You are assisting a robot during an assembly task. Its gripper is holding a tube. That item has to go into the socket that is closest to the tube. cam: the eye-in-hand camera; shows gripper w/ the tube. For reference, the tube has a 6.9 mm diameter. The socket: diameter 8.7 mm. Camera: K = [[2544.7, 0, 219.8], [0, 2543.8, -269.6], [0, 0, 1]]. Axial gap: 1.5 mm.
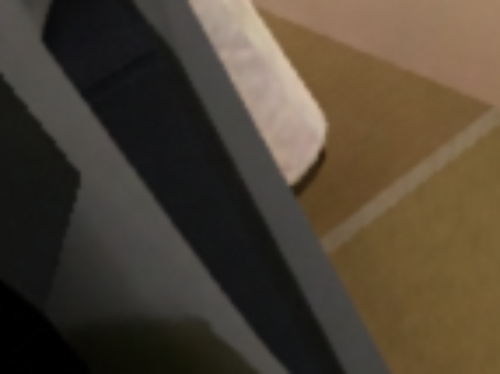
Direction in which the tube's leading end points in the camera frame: [0.53, 0.82, 0.23]
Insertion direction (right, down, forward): [0.54, 0.83, 0.15]

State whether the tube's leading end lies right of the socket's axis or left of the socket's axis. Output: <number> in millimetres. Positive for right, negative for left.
1

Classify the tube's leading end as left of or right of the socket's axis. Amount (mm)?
Right, 1 mm
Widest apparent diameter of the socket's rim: 206 px
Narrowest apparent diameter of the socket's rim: 63 px
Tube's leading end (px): [262, 172]
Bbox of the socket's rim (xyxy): [155, 141, 324, 268]

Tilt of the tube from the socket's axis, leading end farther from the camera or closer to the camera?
Farther

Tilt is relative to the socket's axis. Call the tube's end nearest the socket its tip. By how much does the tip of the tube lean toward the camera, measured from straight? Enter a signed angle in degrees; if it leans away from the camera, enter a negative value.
-5°
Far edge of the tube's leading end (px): [244, 147]

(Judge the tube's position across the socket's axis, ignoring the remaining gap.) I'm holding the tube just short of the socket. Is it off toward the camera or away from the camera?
It's off toward the camera.
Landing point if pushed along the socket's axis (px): [282, 202]
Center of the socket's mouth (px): [239, 203]
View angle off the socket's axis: 72°
